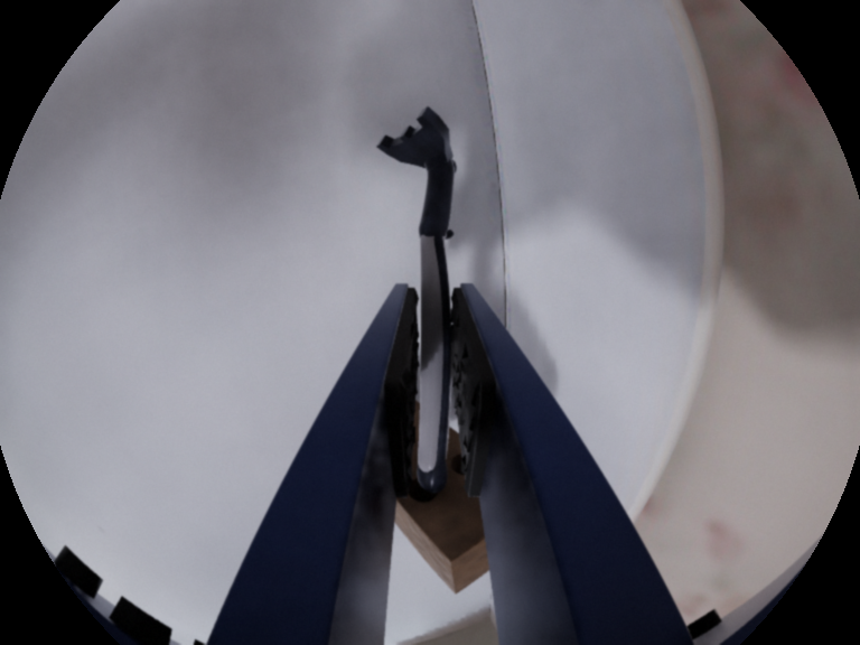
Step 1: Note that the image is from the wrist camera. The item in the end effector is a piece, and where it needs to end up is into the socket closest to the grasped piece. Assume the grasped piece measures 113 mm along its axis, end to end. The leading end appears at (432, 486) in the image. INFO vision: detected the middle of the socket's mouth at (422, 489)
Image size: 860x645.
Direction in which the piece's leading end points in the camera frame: [0.00, 0.99, 0.13]

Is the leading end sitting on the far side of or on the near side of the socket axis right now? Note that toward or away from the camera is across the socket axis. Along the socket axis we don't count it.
Near side
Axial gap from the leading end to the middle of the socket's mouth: 1.8 mm
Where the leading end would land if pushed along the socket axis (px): (432, 489)

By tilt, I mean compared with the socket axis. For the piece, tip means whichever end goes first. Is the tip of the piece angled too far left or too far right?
Too far left

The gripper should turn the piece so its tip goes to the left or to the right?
So the tip goes to the right.

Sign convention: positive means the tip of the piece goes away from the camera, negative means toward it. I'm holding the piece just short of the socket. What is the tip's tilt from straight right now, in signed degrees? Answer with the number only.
-12

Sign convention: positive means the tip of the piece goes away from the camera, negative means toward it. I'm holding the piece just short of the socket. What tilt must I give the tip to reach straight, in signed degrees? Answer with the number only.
12
